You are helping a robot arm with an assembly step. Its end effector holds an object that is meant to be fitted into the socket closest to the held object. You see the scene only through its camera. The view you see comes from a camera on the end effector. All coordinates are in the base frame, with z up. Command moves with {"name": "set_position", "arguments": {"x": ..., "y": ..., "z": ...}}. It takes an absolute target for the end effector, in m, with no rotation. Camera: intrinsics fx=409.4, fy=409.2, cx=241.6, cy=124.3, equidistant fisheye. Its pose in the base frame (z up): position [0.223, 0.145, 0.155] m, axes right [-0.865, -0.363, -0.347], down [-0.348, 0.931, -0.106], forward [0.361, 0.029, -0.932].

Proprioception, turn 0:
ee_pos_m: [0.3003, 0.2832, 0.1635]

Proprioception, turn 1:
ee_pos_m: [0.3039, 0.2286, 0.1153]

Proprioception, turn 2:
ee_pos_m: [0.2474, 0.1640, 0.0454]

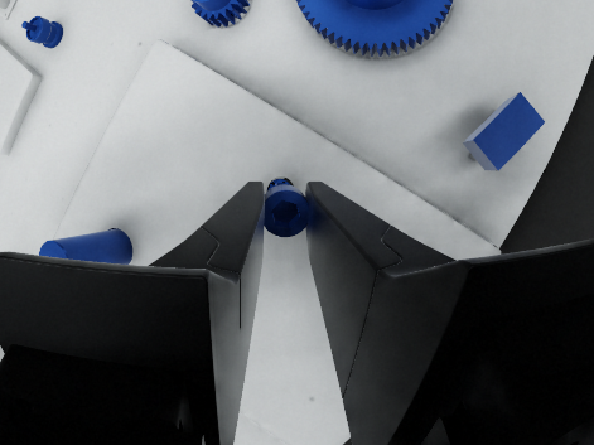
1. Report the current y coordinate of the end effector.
0.1640
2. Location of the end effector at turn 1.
[0.3039, 0.2286, 0.1153]
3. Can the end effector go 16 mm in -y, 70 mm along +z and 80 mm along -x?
{"name": "set_position", "arguments": {"x": 0.1674, "y": 0.1480, "z": 0.1154}}
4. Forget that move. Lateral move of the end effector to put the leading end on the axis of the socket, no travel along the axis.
{"name": "set_position", "arguments": {"x": 0.2478, "y": 0.1642, "z": 0.0454}}
